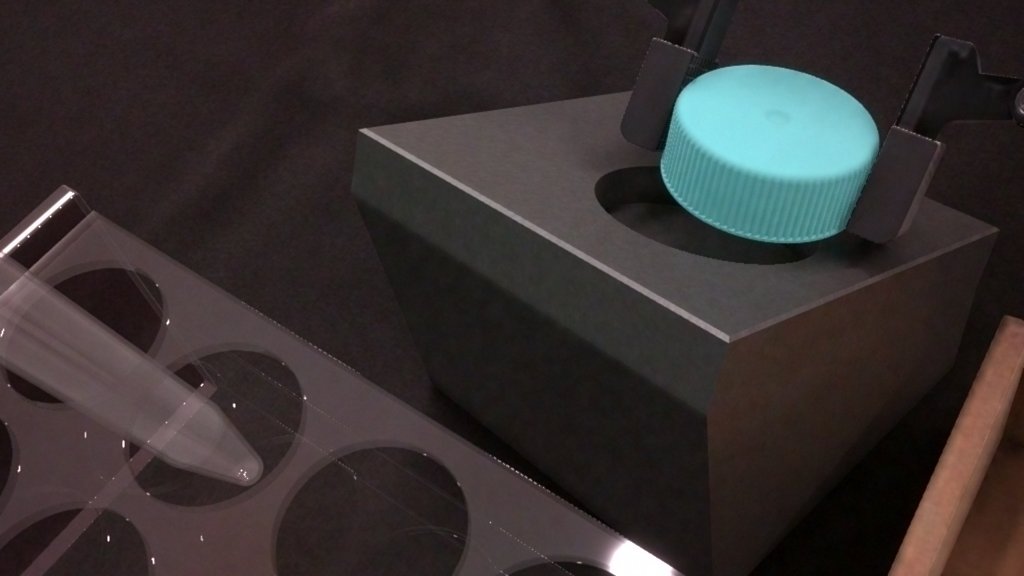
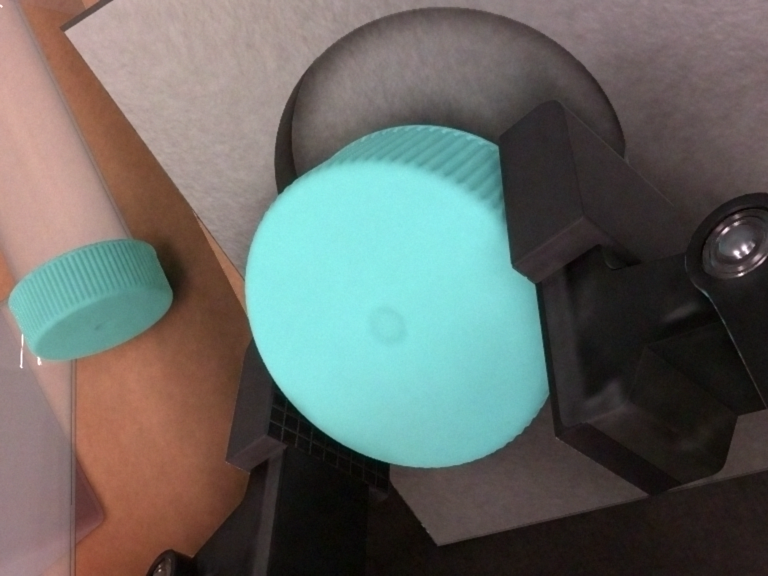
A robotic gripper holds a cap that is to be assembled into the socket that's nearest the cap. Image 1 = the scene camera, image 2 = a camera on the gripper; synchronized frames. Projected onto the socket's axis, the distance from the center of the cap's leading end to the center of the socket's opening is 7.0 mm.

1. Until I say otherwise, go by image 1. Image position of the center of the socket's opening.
(707, 211)

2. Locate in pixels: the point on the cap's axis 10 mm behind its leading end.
(774, 130)

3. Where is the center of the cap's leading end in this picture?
(761, 178)

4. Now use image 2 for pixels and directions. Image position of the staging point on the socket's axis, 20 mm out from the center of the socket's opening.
(421, 283)

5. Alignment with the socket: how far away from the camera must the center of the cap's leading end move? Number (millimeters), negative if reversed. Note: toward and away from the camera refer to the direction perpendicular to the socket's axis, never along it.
-8.2

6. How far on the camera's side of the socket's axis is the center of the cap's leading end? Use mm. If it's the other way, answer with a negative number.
-8.2

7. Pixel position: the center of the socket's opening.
(445, 186)

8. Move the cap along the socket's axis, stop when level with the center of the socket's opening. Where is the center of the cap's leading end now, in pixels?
(438, 247)

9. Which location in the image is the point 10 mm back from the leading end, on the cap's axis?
(396, 315)

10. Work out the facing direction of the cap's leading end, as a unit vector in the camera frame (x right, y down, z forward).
[0.40, -0.37, 0.84]

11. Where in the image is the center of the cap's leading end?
(430, 280)

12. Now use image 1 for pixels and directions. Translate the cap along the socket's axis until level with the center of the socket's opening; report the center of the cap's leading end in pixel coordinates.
(750, 215)

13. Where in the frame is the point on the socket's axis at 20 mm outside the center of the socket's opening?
(737, 102)

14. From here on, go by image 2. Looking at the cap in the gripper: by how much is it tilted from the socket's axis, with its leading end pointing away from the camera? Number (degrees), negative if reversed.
7

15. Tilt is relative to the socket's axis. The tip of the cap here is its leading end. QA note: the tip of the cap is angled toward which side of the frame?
Right

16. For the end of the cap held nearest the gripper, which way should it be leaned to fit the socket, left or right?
right
